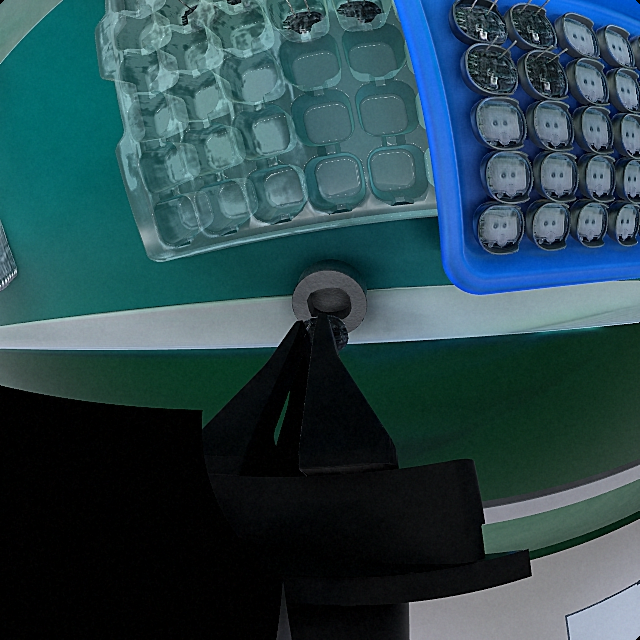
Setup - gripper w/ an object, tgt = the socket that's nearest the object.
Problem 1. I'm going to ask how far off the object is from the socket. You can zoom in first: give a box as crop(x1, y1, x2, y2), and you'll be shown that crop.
crop(230, 230, 380, 380)
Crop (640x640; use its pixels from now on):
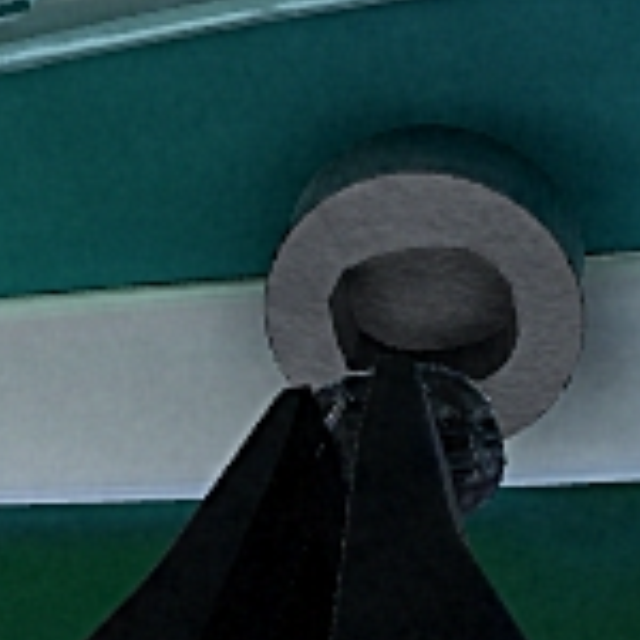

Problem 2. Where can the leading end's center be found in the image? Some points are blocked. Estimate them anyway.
(396, 451)

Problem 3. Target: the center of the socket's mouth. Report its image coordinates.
(422, 322)

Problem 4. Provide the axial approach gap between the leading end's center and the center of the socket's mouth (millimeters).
37.8

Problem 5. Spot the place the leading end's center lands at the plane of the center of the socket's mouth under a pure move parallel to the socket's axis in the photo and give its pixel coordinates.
(427, 300)

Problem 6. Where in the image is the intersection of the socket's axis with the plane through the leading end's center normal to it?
(390, 475)

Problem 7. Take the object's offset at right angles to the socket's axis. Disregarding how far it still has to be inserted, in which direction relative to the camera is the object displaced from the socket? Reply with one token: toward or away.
toward

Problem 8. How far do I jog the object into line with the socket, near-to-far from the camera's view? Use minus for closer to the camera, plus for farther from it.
+3.5 mm

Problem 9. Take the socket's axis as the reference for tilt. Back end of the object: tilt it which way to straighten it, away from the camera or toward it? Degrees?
Away from the camera, 7°

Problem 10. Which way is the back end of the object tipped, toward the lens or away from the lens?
Toward the lens
